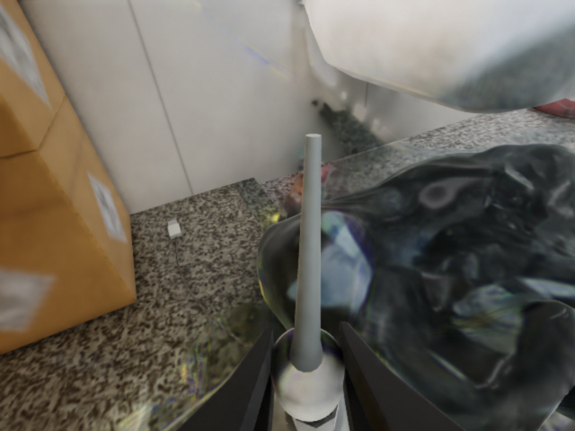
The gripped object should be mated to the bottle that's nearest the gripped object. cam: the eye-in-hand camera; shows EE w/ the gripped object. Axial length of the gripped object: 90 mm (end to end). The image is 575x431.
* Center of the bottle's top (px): (313, 396)
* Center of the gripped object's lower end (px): (308, 381)
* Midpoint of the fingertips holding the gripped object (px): (305, 339)
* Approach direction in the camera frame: [0.07, 0.78, 0.62]
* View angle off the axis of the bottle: 19.2 degrees
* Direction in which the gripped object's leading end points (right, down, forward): [0.07, 0.74, 0.66]
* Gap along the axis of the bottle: 7.6 mm
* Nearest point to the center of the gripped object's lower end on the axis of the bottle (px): (313, 388)
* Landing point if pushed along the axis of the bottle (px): (308, 389)

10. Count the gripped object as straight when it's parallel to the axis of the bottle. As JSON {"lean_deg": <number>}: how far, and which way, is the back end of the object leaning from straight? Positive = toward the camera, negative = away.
{"lean_deg": 3.0}

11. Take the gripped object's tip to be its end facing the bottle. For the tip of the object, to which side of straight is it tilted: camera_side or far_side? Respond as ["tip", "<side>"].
["tip", "far_side"]

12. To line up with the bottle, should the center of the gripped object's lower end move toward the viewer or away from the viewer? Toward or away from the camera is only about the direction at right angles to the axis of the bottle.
Toward

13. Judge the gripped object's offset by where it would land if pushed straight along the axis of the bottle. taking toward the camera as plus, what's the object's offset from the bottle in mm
-2.5 mm

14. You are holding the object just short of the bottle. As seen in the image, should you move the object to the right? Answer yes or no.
Yes

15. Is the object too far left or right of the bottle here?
left
